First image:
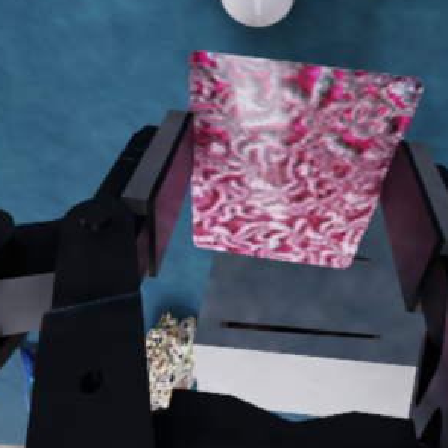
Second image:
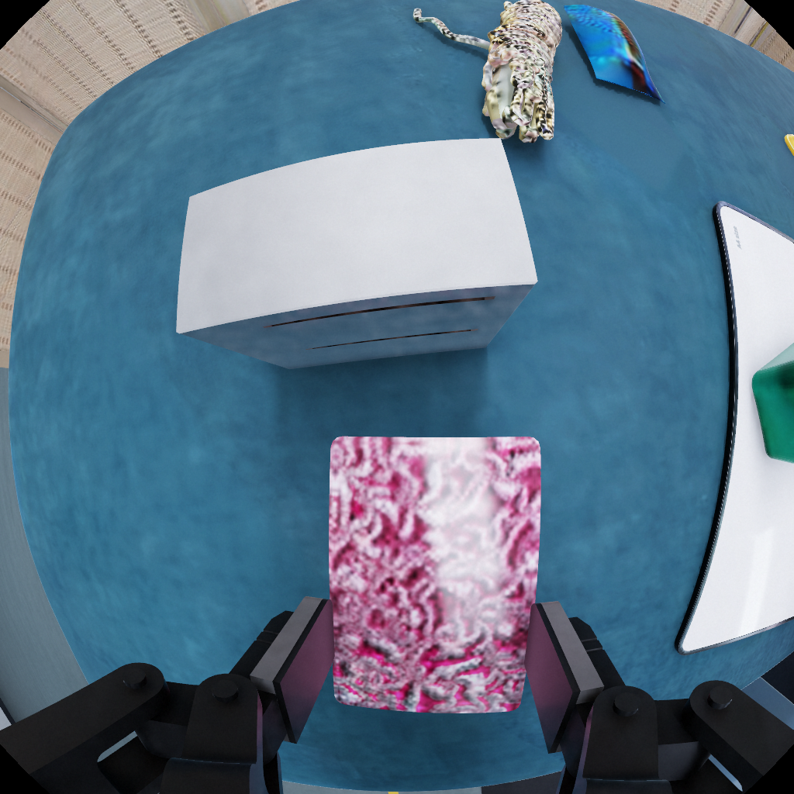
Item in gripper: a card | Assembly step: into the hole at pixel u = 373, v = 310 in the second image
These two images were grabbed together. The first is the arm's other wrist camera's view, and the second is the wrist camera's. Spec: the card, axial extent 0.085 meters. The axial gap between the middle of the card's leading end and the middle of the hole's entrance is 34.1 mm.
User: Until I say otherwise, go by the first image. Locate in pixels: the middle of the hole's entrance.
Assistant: (299, 330)
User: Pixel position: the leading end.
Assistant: (270, 257)
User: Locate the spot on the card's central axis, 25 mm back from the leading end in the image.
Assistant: (278, 216)
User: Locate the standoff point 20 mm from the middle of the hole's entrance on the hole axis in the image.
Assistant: (302, 299)
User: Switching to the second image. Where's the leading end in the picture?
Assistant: (435, 437)
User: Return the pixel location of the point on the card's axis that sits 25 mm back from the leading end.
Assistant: (434, 531)
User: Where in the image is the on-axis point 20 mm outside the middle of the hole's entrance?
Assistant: (380, 387)
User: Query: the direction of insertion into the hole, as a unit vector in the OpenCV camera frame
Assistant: [-0.09, -0.99, 0.06]
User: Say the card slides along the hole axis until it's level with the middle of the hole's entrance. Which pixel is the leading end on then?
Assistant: (422, 311)
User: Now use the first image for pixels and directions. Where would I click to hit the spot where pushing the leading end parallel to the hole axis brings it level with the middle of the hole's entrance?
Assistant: (269, 313)
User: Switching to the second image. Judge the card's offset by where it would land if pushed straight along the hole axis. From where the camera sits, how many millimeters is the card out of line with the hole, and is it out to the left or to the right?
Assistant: 12.9 mm, to the right
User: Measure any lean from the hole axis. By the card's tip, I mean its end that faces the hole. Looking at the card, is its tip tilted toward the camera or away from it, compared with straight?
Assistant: away
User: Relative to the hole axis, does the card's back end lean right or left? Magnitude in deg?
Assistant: 6 degrees left
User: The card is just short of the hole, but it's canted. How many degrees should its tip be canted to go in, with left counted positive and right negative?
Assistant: +6°
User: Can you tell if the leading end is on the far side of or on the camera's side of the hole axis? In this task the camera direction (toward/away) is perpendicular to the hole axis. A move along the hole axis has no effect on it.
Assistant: far side
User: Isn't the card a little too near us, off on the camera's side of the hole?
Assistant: No
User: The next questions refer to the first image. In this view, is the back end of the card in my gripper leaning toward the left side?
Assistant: No
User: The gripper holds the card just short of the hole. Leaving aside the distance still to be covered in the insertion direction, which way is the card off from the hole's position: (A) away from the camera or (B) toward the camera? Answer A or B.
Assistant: A
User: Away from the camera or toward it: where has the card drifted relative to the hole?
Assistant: Away from it
